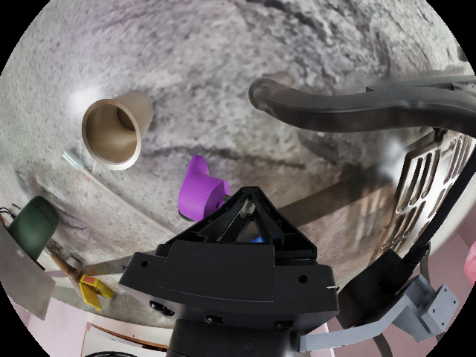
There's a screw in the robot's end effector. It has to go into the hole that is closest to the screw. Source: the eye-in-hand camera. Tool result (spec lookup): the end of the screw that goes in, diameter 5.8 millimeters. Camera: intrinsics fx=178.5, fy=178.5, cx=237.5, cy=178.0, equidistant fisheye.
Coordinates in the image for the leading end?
[224, 197]
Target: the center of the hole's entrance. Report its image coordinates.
[218, 204]
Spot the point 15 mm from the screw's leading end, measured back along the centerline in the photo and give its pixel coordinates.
[239, 203]
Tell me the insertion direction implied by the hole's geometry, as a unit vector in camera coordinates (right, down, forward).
[-0.88, -0.30, 0.37]
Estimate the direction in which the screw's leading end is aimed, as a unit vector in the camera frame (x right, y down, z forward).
[-0.85, -0.27, 0.45]
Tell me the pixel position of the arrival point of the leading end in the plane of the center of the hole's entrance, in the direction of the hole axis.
[221, 196]
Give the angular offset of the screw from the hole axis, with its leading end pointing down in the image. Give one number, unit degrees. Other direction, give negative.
0
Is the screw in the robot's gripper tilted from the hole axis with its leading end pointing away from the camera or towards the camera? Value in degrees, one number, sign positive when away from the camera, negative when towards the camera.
5
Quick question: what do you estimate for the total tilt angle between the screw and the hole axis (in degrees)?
5
